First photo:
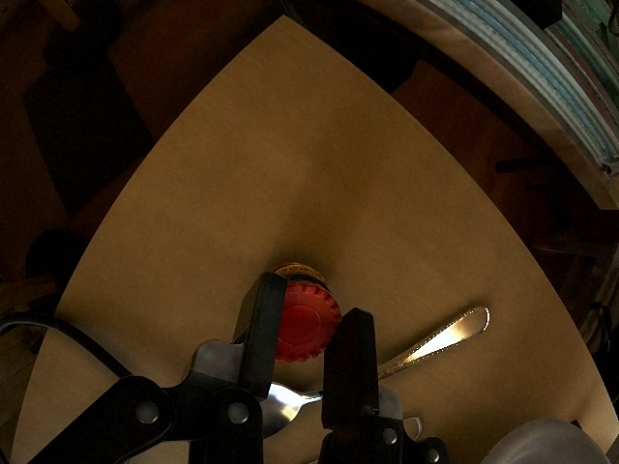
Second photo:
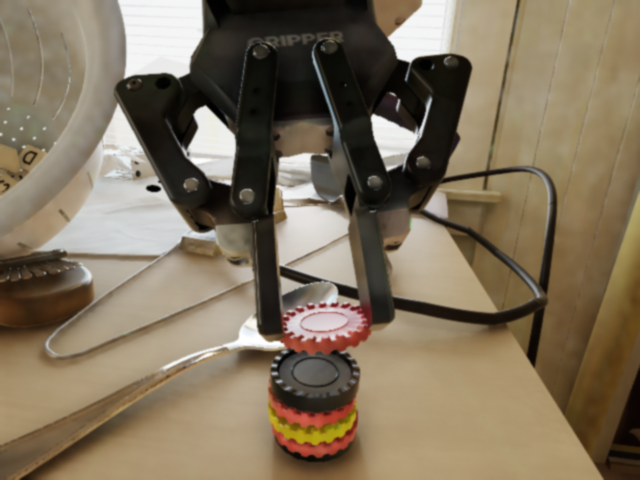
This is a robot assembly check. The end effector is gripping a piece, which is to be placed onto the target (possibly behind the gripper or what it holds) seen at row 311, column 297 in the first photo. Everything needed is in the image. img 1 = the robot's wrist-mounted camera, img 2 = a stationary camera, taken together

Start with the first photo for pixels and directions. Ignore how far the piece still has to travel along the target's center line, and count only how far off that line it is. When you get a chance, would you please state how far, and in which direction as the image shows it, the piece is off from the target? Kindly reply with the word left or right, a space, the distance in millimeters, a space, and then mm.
left 1.7 mm

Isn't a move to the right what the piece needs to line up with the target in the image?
Yes

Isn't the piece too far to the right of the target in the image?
No

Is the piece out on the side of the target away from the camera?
No

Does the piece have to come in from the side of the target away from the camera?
No

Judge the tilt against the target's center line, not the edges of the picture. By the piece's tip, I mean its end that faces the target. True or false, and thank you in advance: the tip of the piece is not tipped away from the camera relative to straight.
True

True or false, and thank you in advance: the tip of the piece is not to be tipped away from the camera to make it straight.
False
